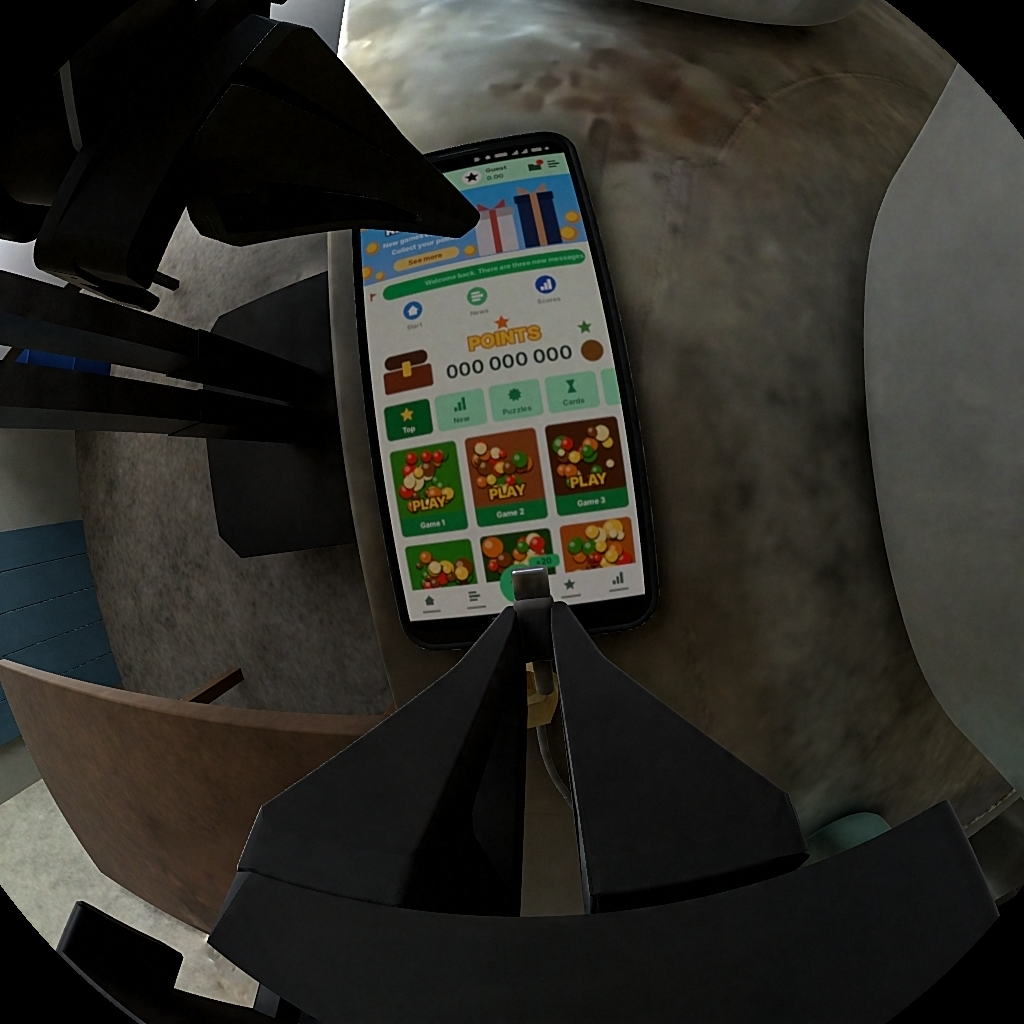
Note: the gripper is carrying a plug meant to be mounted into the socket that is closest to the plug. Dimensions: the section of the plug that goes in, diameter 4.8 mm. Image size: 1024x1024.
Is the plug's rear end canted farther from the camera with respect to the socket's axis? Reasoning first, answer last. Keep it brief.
If it were straight, the plug would be seen about 31° from end-on
It's seen about 45° from end-on
Its rear end leans 45 - 31 = 14° farther from the camera, so its leading end points closer to the camera
Answer: yes
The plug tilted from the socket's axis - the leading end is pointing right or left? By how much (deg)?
left, 5°
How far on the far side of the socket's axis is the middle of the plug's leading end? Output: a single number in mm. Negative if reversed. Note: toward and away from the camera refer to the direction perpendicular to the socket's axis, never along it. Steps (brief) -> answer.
Leading end at (545, 688), socket at (525, 683)
Gap along the axis ≈ 2.2 mm
Pushed straight in, it lands at (546, 693)
Its miss has a component of 14.6 px closer to the camera
Scale that way ≈ 3.12 px/mm
Offset = 14.6 / 3.12 = 4.7 mm
Answer: -4.7
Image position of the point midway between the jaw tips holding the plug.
(537, 623)
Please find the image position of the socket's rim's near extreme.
(528, 696)
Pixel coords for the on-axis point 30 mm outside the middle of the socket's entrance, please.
(503, 615)
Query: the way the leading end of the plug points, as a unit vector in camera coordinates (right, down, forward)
[0.14, 0.92, 0.37]
